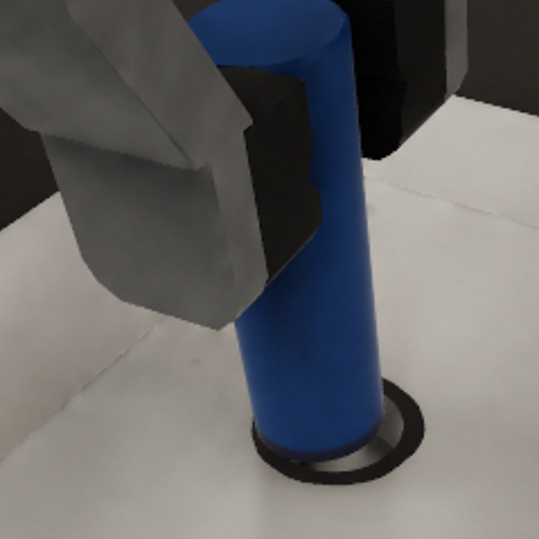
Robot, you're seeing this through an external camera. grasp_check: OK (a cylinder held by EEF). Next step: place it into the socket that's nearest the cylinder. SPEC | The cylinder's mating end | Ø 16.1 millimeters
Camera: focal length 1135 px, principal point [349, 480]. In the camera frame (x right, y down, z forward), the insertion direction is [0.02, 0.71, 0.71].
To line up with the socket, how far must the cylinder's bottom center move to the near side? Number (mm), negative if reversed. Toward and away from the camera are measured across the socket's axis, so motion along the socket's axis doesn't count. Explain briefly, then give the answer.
Bottom at [319, 418], socket at [335, 425]
Gap along the axis ≈ 3.5 mm
Pushed straight in, it lands at [320, 438]
Its miss has a component of 13.0 px to the near side
Scale that way ≈ 5.34 px/mm
Offset = 13.0 / 5.34 = 2.4 mm
So: -2.4
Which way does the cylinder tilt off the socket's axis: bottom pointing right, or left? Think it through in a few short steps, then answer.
Bottom at [319, 418]
30 mm back along its center line: [292, 212]
If it were straight, that would be at [310, 205]
The difference has a component of 17.8 px left
At about 9.55 px/mm, that's 17.8 / 9.55 = 1.9 mm
Its back end leans asin(1.9 / 30) = 4° that way, so its bottom points right
So: right
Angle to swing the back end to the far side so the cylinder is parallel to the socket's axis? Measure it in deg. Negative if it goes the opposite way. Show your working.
If it were straight, the cylinder would be seen about 48° from end-on
It's seen about 46° from end-on
Its back end leans 48 - 46 = 2° to the near side, so its bottom points to the far side
So: 2
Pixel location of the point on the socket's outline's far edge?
[333, 381]
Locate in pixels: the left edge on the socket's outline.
[268, 427]
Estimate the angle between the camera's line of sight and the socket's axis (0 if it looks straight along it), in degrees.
48 deg
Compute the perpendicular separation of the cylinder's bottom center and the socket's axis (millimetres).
3.1 mm
